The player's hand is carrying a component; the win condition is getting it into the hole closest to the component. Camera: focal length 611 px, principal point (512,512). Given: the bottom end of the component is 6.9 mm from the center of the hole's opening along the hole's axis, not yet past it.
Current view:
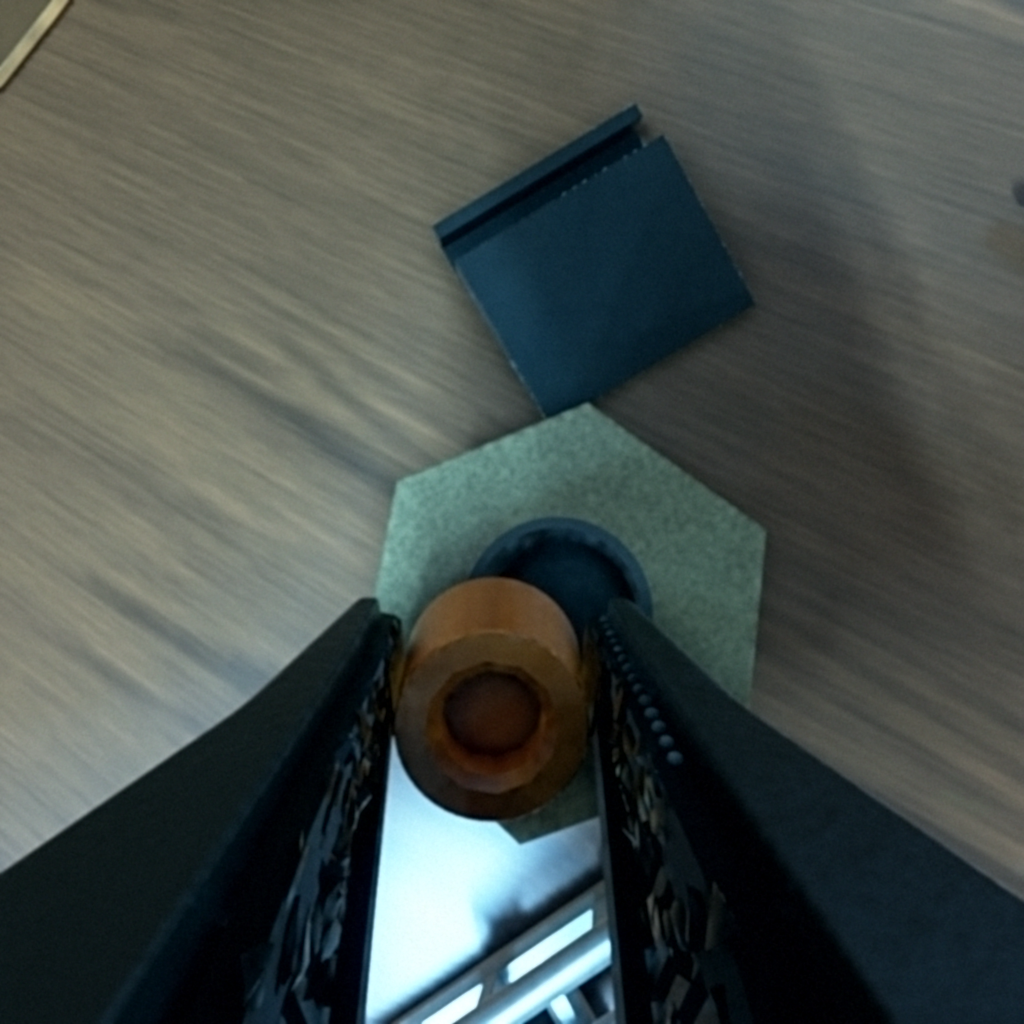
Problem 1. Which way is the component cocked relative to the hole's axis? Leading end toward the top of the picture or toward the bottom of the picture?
Up

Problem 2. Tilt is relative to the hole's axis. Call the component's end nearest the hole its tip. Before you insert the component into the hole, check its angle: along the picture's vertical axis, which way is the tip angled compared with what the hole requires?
Up

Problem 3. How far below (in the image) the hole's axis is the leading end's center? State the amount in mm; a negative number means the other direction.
+9

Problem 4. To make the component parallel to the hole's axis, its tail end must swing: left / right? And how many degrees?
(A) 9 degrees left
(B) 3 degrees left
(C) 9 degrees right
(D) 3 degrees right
A

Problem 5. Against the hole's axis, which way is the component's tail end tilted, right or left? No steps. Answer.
Right

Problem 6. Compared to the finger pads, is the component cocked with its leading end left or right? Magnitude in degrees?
Right, 1 degree
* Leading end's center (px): (493,663)
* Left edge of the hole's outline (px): (473,610)
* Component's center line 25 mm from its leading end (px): (492,718)
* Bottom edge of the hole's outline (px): (556,697)
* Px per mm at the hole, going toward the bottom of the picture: 5.5
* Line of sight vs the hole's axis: 5 degrees
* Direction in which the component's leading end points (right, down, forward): [-0.03, -0.04, 1.00]
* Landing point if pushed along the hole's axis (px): (499,661)
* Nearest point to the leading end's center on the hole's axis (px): (552,608)
